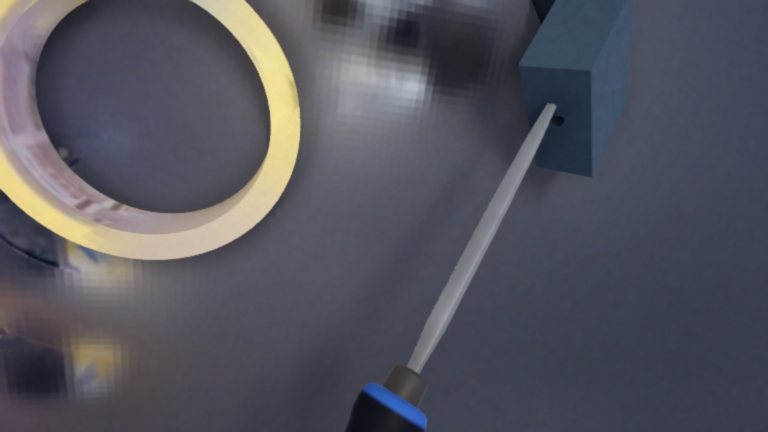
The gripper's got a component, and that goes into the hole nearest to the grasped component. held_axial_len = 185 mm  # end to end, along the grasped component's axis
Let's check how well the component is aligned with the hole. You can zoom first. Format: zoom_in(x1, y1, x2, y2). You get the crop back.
zoom_in(470, 10, 640, 180)
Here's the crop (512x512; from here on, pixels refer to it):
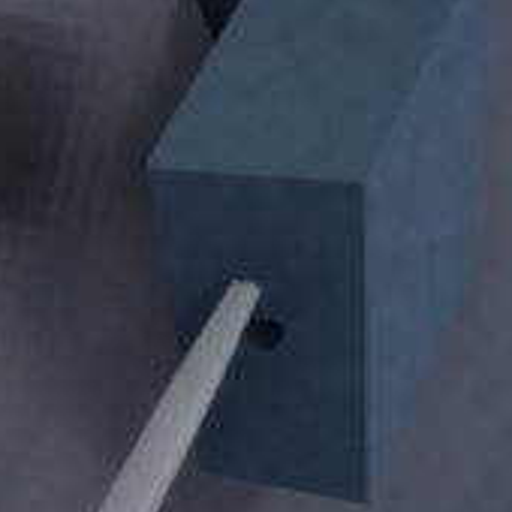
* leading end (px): [243, 290]
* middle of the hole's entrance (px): [262, 334]
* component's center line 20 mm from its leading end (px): [169, 431]
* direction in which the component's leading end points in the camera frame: [0.50, -0.80, 0.32]
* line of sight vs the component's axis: 49°
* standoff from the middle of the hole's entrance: 4.9 mm
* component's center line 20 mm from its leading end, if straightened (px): [169, 431]
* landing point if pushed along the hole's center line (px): [260, 257]

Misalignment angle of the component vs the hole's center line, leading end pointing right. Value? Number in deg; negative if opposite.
0

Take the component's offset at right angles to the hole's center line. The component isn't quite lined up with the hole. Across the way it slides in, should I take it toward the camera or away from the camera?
away

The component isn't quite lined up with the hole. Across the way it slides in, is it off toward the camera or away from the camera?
toward
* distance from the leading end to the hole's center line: 12.0 mm
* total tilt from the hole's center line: 0°
